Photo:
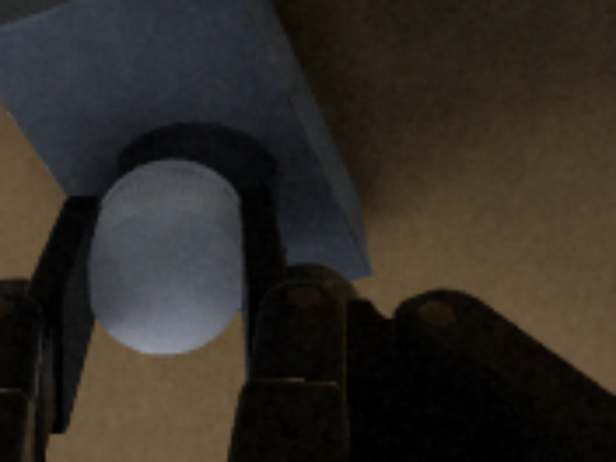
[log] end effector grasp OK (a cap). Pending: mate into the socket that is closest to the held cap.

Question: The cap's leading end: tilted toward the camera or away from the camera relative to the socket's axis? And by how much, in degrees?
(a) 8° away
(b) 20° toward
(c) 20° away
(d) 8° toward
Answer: c
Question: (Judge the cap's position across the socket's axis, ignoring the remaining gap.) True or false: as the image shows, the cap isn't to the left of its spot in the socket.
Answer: False
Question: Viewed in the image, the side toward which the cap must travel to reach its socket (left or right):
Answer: Right
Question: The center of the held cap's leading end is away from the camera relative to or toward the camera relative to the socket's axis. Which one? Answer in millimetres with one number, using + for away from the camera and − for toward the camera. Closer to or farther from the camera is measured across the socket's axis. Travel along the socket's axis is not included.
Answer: +6.4
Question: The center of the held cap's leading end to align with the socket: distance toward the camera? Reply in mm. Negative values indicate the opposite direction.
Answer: +6.4
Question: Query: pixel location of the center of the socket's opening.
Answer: (196, 188)
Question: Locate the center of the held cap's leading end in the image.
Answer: (171, 231)
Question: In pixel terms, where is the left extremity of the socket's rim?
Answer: (108, 183)
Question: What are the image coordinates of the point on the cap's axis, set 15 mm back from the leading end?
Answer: (166, 275)
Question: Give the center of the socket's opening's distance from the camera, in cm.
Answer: 17.0 cm
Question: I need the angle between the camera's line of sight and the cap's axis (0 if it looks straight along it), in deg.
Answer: 30°
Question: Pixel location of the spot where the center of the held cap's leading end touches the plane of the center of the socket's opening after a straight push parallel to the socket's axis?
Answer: (173, 209)
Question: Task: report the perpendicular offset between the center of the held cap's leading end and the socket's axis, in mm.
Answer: 7.8 mm
